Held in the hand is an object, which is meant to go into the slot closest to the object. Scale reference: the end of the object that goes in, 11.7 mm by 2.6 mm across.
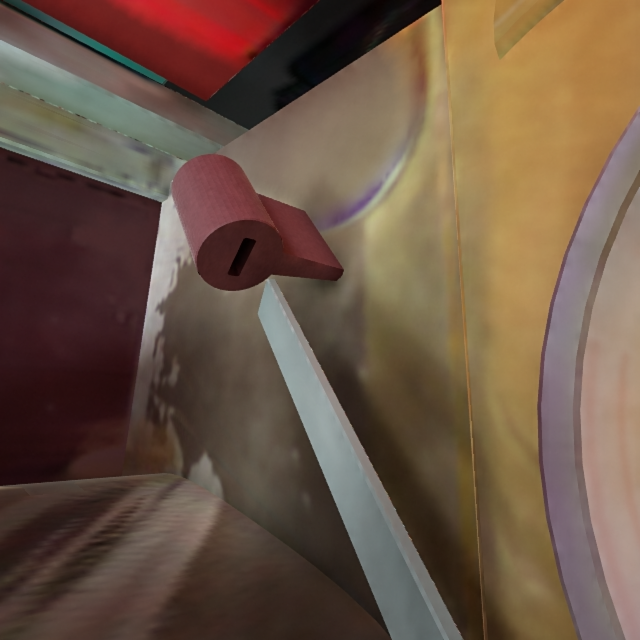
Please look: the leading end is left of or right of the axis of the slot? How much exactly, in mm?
right, 1.7 mm

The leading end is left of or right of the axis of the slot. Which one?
right

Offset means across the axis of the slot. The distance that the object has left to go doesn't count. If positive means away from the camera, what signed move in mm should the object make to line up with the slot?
-6.9 mm

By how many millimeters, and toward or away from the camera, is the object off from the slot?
6.9 mm away from the camera.

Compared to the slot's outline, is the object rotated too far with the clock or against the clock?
against

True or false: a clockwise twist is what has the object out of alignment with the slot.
False

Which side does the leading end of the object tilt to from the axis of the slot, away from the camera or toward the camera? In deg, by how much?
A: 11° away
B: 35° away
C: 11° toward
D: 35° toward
A

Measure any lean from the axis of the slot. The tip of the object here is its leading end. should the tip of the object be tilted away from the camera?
no
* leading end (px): x=266, y=296
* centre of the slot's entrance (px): x=241, y=257
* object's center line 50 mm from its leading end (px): x=332, y=441
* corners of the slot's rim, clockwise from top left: x=244, y=237, x=256, y=240, x=238, y=276, x=226, y=274
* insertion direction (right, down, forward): [-0.39, -0.70, 0.60]
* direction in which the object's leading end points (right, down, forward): [-0.34, -0.57, 0.75]
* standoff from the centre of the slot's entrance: 10.6 mm
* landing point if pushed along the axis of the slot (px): x=254, y=272
